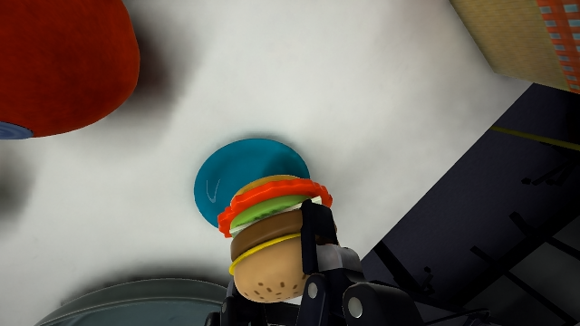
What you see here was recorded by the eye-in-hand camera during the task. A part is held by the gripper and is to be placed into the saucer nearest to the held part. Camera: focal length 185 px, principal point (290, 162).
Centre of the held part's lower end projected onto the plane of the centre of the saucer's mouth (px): (268, 184)
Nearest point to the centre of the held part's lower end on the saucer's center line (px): (258, 205)
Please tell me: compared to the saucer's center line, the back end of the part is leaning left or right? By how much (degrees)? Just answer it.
Right, 1°
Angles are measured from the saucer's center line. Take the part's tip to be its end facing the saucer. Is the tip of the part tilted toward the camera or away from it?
toward
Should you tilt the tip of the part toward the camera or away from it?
away
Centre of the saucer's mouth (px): (256, 192)
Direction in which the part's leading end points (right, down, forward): [-0.25, -0.74, 0.62]
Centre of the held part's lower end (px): (271, 197)
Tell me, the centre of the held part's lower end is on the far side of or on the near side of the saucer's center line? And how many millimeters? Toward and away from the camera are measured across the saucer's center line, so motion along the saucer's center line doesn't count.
Near side, 5 mm
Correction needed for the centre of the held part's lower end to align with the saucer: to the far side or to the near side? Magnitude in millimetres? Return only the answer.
Far side, 5 mm
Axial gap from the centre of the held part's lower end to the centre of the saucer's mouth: 19 mm
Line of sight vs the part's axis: 60°
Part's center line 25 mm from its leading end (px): (277, 227)
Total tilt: 24°
